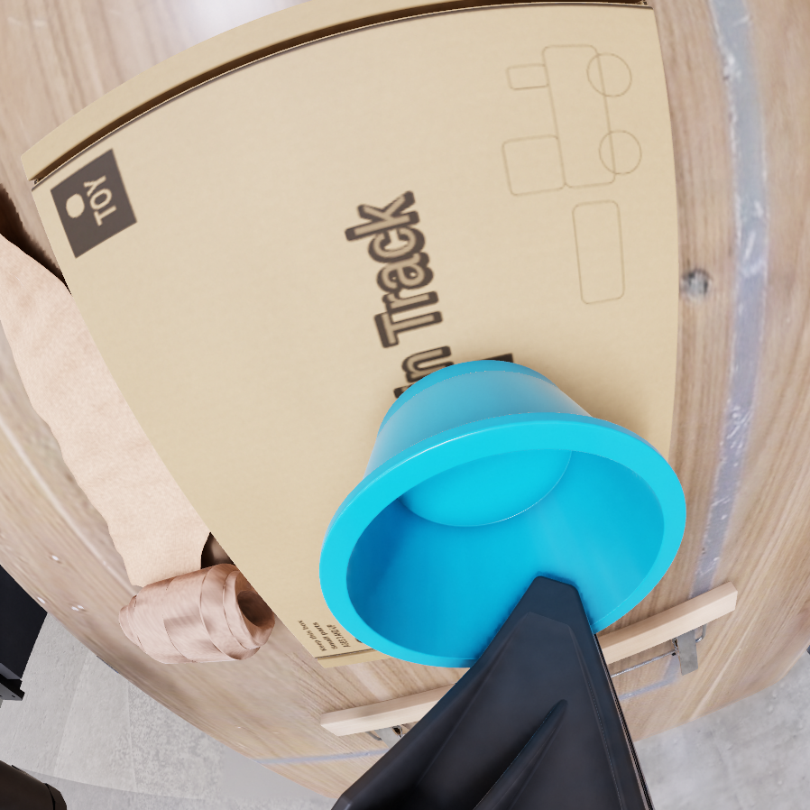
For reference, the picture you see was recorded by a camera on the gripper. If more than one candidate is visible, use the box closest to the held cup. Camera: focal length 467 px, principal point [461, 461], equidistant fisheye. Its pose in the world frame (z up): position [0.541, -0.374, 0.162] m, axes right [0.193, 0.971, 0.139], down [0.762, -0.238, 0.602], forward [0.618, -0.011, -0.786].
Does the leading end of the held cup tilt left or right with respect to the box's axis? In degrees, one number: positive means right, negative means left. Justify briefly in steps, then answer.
Leading end at [478, 452]
30 mm back along its center line: [501, 536]
If it were straight, that would be at [501, 534]
The difference has a component of 0.6 px left
At about 4.6 px/mm, that's 0.6 / 4.6 = 0.1 mm
Its tail end leans asin(0.1 / 30) = 0° that way
=> 0
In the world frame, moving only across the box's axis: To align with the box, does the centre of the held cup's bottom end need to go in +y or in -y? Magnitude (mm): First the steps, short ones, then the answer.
Move right ≈ -14.0 mm, along [0.05, 1.00, 0.00]
Move away from the camera ≈ -8.2 mm, along [1.00, -0.05, 0.00]
y: -14.0 × 1.0 + -8.2 × -0.05 = -13.6 mm
=> -y, 13.6 mm
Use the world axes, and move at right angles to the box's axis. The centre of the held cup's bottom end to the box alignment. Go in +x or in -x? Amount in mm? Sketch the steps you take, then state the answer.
Move right ≈ -14.0 mm, along [0.05, 1.00, 0.00]
Move away from the camera ≈ -8.2 mm, along [1.00, -0.05, 0.00]
x: -14.0 × 0.05 + -8.2 × 1.0 = -8.9 mm
=> -x, 8.9 mm
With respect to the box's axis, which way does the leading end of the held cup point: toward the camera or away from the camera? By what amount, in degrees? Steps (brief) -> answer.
If it were straight, the held cup would be seen about 38° from end-on
It's seen about 39° from end-on
Its tail end leans 39 - 38 = 1° away from the camera, so its leading end points toward the camera
=> toward, 1°
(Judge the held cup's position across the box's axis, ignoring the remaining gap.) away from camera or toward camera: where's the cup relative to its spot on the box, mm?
away from camera, 8.2 mm
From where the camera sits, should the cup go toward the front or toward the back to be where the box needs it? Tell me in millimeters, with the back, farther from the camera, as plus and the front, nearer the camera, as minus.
-8.2 mm
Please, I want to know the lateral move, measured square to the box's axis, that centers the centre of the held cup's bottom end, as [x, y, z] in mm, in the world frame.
[-8.8, -13.6, 0.0]
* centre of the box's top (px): [419, 435]
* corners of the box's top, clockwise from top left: [27, 187], [654, 4], [651, 581], [314, 659]
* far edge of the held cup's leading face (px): [489, 522]
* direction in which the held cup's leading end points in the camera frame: [-0.14, -0.62, 0.78]
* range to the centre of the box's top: 12.0 cm
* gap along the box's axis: 1.3 mm
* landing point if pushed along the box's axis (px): [477, 450]
